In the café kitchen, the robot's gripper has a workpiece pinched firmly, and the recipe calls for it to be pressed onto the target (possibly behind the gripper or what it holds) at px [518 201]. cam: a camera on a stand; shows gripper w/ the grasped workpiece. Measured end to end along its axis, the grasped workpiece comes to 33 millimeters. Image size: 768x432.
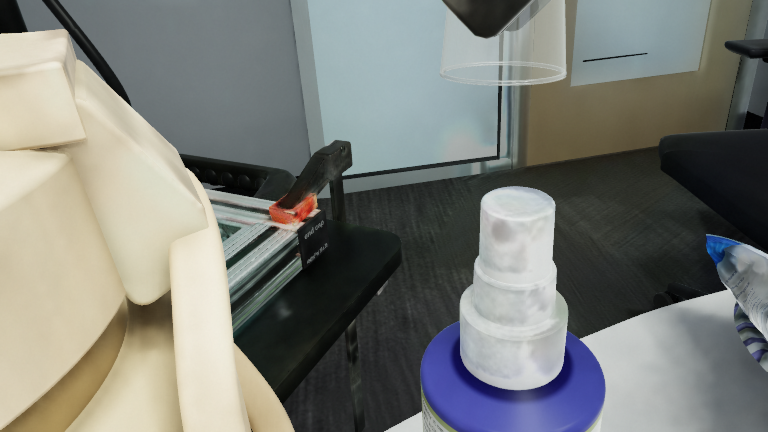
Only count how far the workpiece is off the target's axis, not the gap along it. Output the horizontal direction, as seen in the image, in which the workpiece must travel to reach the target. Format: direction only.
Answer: right
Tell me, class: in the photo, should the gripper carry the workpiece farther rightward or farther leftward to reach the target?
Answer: It should carry it farther rightward.
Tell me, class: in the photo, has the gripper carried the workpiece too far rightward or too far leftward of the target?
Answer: It has carried it too far leftward.
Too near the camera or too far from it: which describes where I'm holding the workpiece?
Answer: Too far from it.
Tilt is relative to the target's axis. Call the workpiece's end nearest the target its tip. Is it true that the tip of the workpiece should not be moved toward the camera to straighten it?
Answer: Yes
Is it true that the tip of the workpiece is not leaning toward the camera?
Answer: No
